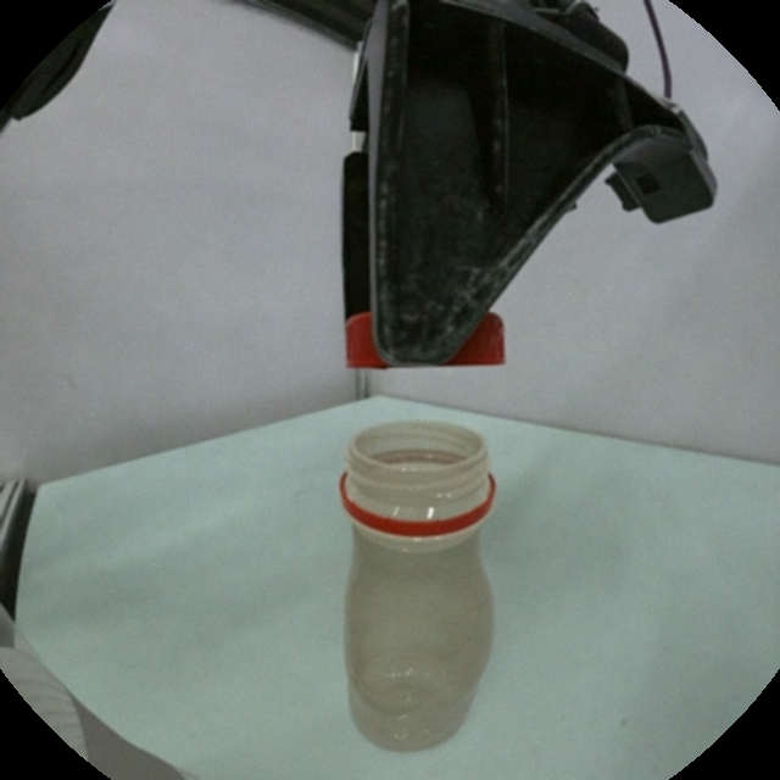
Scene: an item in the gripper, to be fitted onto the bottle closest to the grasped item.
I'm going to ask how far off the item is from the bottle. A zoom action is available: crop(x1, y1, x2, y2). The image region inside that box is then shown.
crop(270, 270, 570, 570)
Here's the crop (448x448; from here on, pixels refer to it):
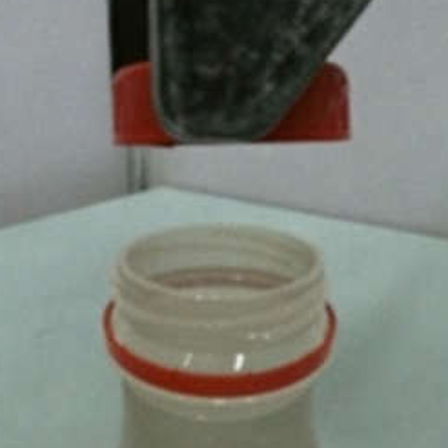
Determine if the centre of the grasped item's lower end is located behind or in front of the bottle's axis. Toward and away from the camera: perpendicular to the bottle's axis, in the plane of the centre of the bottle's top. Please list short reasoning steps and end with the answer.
Lower end at (232, 141), bottle at (220, 252)
Gap along the axis ≈ 17.5 mm
Pushed straight on, it lands at (230, 240)
Its miss has a component of 12.5 px away from the viewer
Scale that way ≈ 2.0 px/mm
Offset = 12.5 / 2.0 = 6.2 mm
Answer: Behind
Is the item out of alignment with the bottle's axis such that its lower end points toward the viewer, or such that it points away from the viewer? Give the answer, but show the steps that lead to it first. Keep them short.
If it were straight, the item would be seen about 82° from end-on
It's seen about 89° from end-on
Its tail end leans 89 - 82 = 7° away from the viewer, so its lower end points toward the viewer
Answer: Toward
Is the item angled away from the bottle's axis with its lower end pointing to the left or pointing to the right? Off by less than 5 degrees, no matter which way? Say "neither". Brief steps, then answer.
Lower end at (232, 141)
10 mm back along its center line: (230, 82)
If it were straight, that would be at (232, 82)
The difference has a component of 1.6 px to the left
At about 5.97 px/mm, that's 1.6 / 5.97 = 0.3 mm
Its tail end leans asin(0.3 / 10) = 2° that way, so its lower end points to the right
Answer: neither
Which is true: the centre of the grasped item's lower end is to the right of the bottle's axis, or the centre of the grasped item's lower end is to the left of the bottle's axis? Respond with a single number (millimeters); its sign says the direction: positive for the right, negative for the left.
1.6
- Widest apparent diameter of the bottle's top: 208 px
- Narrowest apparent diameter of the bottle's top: 75 px
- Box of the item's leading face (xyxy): [112, 139, 351, 146]
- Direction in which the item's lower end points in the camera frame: [0.03, 1.00, 0.09]
